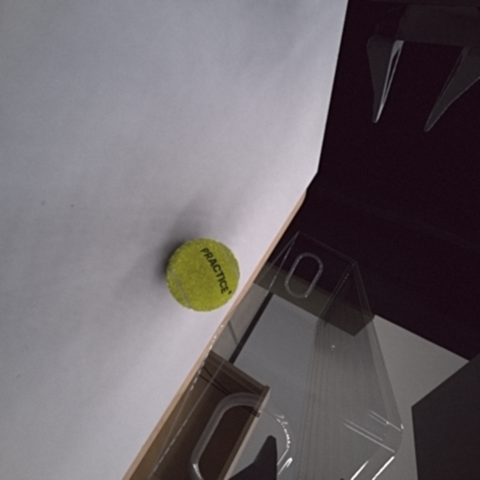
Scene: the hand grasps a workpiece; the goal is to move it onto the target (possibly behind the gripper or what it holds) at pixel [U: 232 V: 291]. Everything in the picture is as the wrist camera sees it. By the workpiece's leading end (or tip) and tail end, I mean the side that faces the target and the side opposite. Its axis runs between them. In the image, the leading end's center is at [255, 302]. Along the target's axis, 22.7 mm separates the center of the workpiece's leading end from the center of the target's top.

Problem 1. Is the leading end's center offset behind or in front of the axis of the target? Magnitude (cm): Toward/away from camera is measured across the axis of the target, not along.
Unclear from this view: probably between 0.60 cm in front and 0.70 cm behind. I'd look again from closer, or from another side.
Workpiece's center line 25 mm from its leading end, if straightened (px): [281, 316]
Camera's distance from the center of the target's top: 25.1 cm
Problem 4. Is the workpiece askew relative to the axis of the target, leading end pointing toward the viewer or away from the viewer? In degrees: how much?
9° toward
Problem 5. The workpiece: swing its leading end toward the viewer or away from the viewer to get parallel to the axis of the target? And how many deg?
9° away
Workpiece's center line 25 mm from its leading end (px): [281, 317]
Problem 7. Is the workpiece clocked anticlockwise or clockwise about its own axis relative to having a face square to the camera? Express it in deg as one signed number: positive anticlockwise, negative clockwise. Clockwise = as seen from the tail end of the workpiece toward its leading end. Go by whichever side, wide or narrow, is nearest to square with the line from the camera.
27
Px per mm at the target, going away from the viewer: 0.3
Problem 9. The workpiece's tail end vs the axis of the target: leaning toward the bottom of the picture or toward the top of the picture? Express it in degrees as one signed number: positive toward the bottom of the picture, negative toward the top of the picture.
1
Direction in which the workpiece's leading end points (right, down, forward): [-0.87, -0.46, 0.21]
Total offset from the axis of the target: 0.30 cm
